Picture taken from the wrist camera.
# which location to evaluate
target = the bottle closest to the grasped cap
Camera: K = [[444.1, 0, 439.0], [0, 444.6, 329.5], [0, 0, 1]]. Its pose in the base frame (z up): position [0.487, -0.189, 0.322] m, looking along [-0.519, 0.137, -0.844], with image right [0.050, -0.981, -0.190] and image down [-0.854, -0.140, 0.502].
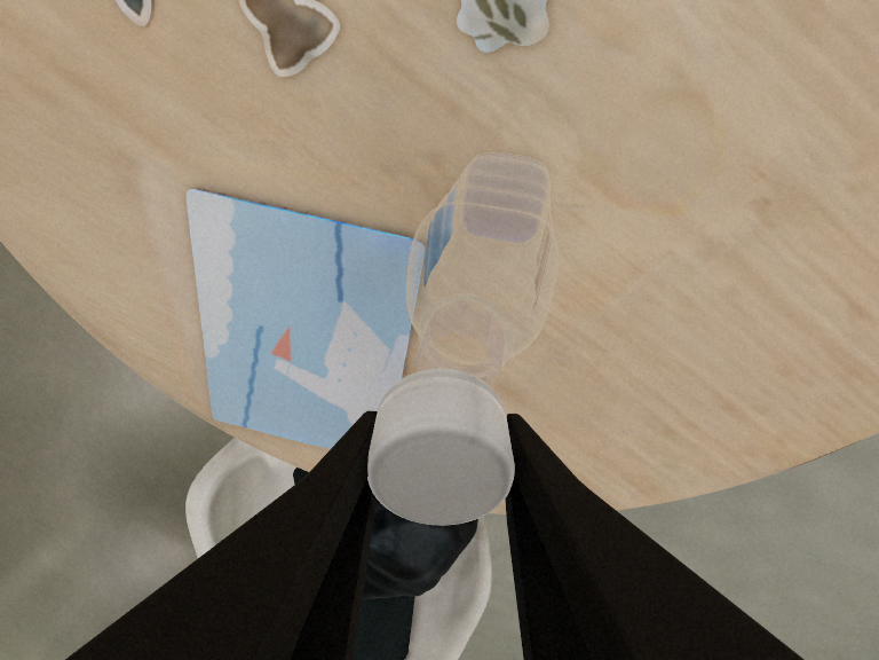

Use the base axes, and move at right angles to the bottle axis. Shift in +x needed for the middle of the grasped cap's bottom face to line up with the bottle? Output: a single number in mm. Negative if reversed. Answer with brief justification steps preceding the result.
Move right ≈ 0.3 mm, along [-0.15, -0.99, 0.00]
Move away from the camera ≈ 2.0 mm, along [-0.99, 0.15, 0.00]
x: 0.3 × -0.15 + 2.0 × -0.99 = -2.0 mm
=> -2.0
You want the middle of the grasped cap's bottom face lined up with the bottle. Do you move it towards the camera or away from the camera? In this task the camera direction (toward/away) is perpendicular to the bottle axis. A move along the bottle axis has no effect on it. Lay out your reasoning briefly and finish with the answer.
Leading end at (441, 414), bottle at (456, 365)
Gap along the axis ≈ 24.9 mm
Pushed straight on, it lands at (456, 360)
Its miss has a component of 5.4 px towards the camera
Scale that way ≈ 2.67 px/mm
Offset = 5.4 / 2.67 = 2.0 mm
=> away
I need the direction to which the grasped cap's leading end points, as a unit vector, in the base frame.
[-0.01, 0.17, -0.99]
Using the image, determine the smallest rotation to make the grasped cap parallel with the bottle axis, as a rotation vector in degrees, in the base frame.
[-10, 0, 0]
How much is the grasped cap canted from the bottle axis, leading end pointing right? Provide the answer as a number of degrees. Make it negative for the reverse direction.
-10
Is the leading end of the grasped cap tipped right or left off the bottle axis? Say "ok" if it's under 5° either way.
left
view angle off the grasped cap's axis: 42°
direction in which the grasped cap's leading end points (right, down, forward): [0.02, -0.51, 0.86]
